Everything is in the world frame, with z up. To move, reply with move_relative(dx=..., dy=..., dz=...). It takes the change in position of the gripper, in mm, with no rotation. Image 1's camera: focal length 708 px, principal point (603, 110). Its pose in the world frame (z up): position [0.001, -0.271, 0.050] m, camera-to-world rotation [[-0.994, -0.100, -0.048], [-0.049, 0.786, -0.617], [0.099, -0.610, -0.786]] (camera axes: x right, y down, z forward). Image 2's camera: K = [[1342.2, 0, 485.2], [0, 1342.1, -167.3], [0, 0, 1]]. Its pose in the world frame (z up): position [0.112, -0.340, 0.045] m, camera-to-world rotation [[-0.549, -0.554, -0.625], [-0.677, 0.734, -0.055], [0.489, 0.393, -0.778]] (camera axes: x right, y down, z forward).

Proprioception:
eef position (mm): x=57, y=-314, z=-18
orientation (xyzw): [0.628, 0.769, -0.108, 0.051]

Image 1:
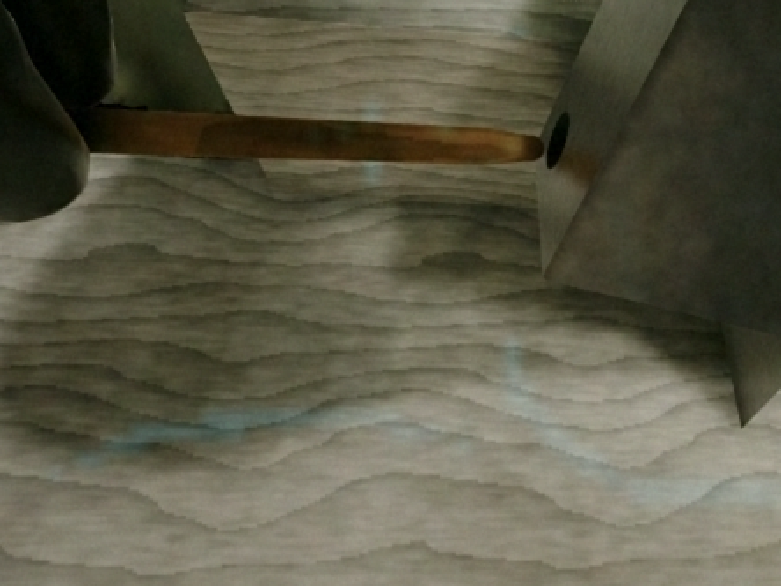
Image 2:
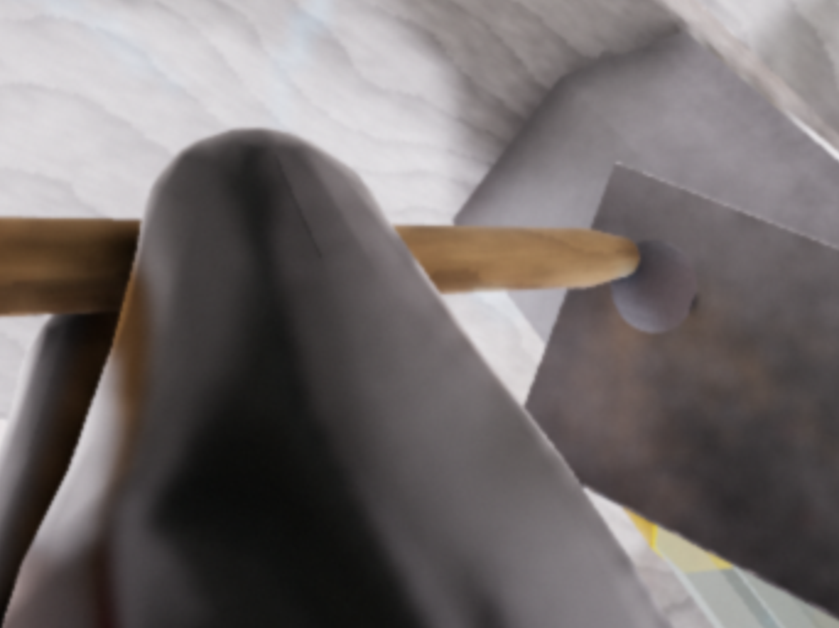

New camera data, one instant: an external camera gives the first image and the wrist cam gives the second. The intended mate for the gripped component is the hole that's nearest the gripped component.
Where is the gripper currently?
x=57, y=-314, z=-18
